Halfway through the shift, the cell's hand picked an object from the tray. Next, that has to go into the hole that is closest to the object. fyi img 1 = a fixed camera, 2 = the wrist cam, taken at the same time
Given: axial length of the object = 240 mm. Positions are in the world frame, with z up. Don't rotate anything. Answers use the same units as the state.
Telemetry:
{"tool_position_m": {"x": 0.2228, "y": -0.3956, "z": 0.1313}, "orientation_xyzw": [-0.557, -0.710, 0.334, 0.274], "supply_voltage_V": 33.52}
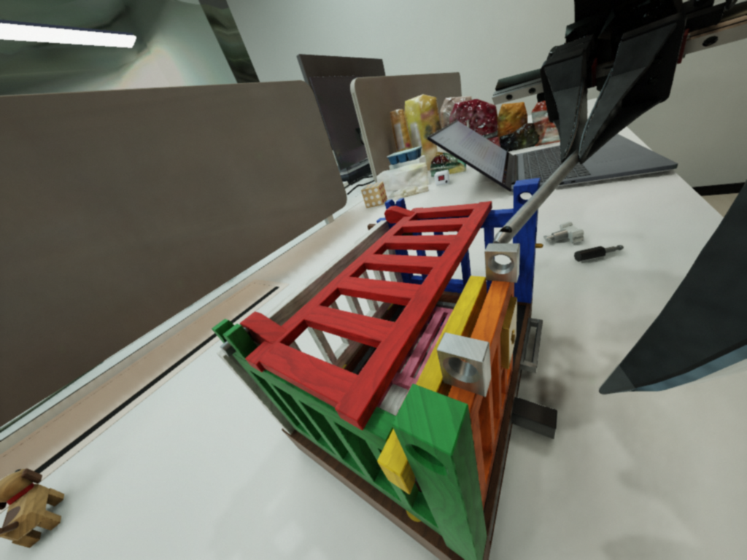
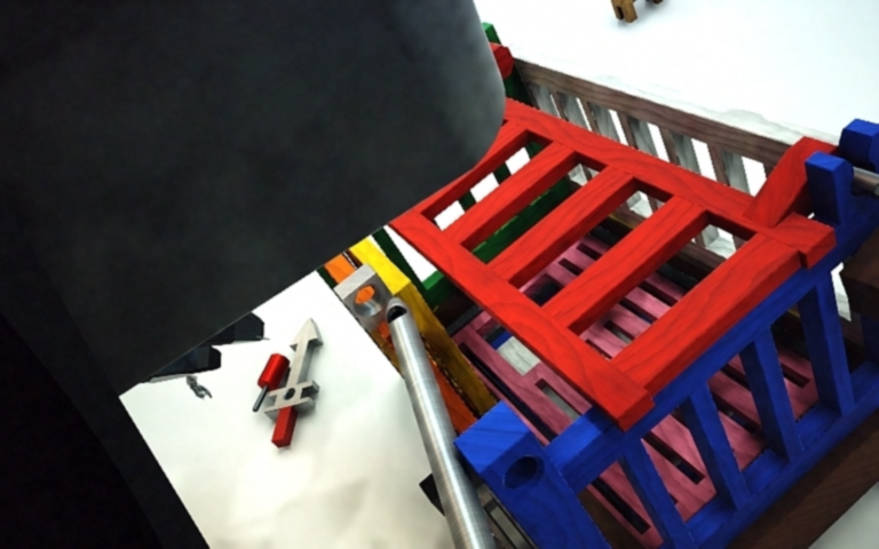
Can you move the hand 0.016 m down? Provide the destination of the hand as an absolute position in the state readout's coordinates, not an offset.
{"x": 0.2228, "y": -0.3956, "z": 0.1153}
